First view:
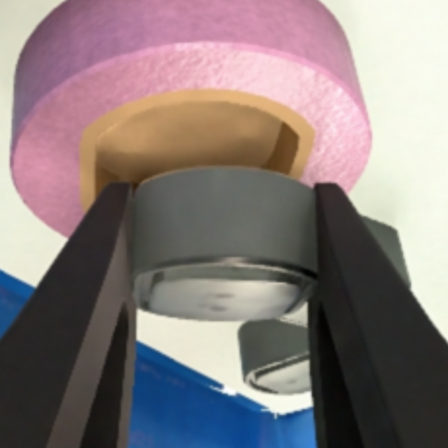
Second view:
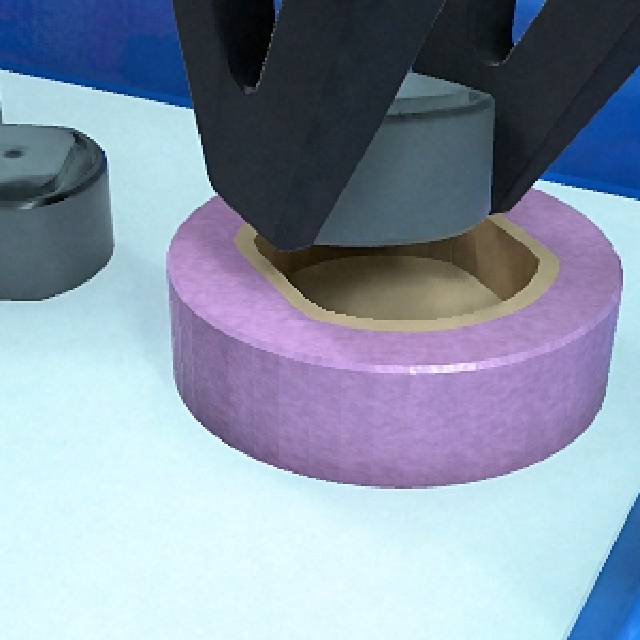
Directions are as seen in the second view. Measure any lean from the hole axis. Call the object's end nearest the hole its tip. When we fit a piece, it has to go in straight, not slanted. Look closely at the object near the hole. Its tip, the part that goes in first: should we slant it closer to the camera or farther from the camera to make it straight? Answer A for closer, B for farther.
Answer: B
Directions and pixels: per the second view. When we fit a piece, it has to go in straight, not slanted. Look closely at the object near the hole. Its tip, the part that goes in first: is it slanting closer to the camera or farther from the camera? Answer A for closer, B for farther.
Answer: A
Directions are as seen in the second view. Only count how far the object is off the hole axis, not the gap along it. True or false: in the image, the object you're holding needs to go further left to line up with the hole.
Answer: False
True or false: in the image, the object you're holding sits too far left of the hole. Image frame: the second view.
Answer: True
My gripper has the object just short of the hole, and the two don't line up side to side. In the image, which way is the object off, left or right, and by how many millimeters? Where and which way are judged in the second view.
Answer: Left, 4.3 mm
